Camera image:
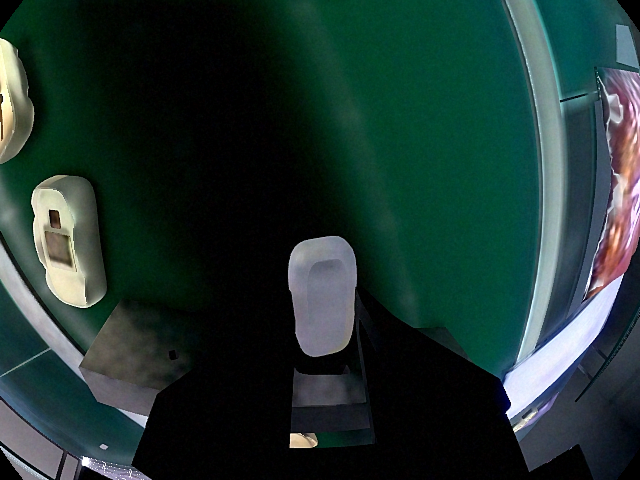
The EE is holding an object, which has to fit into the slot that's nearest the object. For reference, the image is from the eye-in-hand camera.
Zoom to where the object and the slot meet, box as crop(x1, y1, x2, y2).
crop(200, 210, 430, 440)
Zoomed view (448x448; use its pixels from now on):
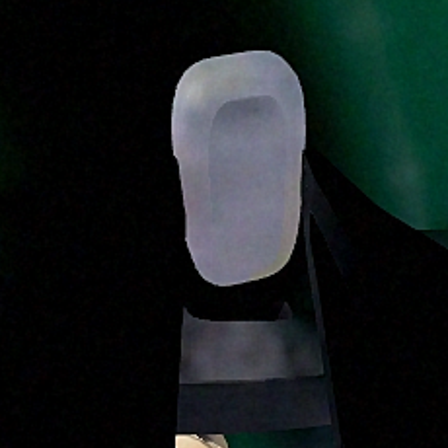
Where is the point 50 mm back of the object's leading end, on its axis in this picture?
[241, 138]
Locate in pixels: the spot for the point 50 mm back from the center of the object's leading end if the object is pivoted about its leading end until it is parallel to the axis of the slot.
[297, 125]
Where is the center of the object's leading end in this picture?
[244, 277]
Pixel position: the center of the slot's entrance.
[240, 310]
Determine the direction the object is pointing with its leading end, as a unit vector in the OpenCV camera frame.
[0.03, 0.87, 0.49]
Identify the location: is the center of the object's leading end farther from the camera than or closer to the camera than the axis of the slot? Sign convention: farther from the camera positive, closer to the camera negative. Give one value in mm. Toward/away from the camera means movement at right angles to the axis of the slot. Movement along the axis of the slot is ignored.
+6
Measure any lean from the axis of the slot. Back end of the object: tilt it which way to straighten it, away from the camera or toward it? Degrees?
Away from the camera, 11.6°
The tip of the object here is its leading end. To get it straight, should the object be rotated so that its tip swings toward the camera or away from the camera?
Toward the camera
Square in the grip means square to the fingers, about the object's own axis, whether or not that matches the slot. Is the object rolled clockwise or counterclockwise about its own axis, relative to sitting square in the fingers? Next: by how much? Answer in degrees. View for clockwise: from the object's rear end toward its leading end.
counterclockwise, 13.0°
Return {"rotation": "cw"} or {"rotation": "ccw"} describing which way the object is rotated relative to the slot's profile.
{"rotation": "ccw"}
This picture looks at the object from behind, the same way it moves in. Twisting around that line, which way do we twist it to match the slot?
Clockwise.
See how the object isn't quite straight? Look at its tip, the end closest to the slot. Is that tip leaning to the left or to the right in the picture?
Right
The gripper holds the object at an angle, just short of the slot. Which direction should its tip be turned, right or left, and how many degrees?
Left, 11.8 degrees
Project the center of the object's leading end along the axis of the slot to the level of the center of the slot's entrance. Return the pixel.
[238, 295]
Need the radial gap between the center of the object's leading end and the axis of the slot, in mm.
6 mm
